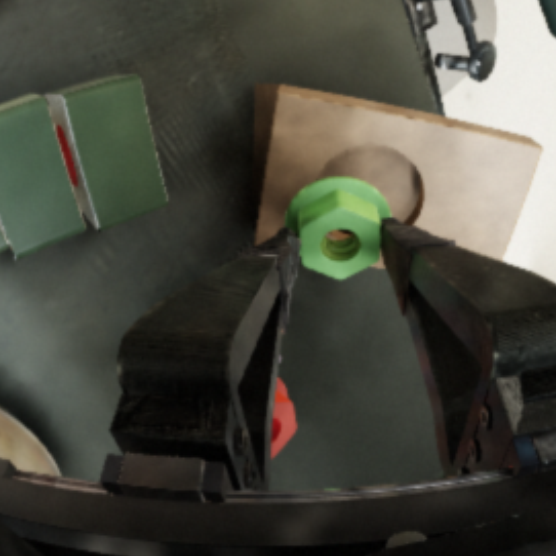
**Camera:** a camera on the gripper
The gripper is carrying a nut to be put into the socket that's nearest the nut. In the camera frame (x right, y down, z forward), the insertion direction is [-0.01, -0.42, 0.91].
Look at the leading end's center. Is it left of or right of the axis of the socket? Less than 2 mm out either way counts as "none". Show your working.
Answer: Leading end at (337, 222), socket at (369, 198)
Gap along the axis ≈ 16.0 mm
Pushed straight in, it lands at (336, 201)
Its miss has a component of 32.9 px left
Scale that way ≈ 2.83 px/mm
Offset = 32.9 / 2.83 = 11.6 mm
So: left
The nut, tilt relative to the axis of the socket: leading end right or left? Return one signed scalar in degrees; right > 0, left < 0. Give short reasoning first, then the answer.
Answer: Leading end at (337, 222)
10 mm back along its center line: (339, 240)
If it were straight, that would be at (339, 236)
The difference has a component of 0.3 px right
At about 3.26 px/mm, that's 0.3 / 3.26 = 0.1 mm
Its back end leans asin(0.1 / 10) = 1° that way, so its leading end points left
So: -1
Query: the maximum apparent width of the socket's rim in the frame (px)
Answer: 112 px
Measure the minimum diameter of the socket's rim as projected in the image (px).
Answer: 101 px
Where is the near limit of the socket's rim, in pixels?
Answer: (361, 145)
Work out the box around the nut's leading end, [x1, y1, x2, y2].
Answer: [284, 174, 390, 264]
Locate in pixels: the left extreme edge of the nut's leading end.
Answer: (285, 230)
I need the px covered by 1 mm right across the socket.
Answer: 2.8
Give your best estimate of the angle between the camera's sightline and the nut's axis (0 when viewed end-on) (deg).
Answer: 34 degrees
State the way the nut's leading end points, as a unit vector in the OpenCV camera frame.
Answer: [-0.04, -0.52, 0.85]
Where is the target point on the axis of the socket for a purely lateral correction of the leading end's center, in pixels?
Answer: (373, 218)
